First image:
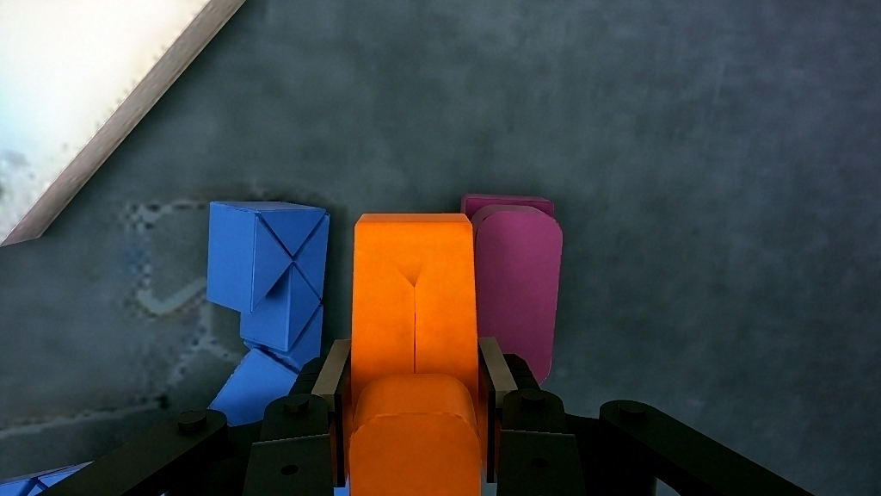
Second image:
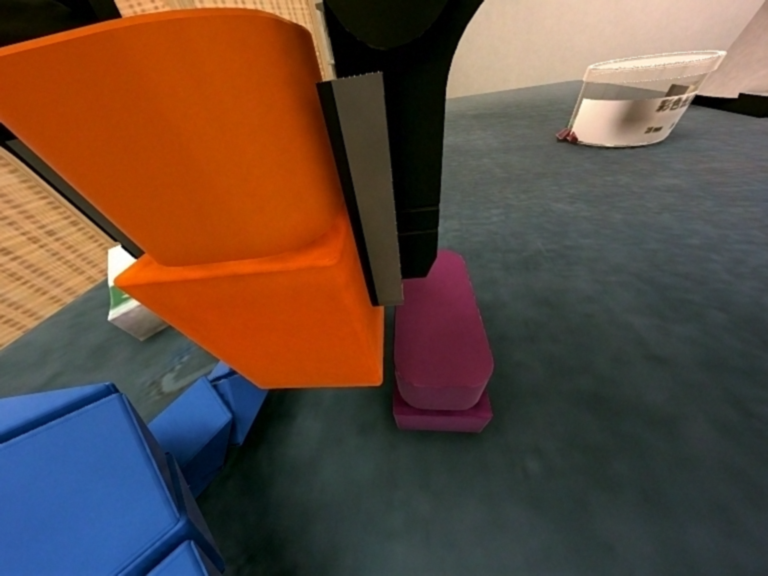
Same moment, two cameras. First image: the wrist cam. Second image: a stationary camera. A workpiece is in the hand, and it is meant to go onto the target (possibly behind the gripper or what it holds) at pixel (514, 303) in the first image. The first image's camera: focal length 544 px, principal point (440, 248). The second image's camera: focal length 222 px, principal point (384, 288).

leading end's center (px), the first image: (415, 316)
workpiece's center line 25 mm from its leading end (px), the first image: (414, 346)
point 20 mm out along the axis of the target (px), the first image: (527, 323)
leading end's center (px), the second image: (339, 292)
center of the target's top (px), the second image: (434, 300)
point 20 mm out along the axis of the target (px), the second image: (436, 255)
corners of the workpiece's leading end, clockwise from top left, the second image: (316, 243), (385, 235), (382, 386), (258, 390)
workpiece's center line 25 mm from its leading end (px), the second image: (312, 226)
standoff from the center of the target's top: 9 mm
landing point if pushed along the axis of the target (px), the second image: (345, 308)
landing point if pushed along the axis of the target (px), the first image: (415, 307)
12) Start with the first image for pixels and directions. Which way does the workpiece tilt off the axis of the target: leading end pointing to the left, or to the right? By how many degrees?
right, 1 degree
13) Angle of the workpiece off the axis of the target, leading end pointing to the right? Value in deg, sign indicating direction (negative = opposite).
1
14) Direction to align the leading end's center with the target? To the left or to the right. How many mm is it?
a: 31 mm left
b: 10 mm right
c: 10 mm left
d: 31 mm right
d
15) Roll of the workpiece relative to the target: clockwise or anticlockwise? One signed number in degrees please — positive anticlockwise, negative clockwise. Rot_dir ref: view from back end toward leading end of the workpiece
3
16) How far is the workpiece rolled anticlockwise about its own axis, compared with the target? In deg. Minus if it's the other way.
3
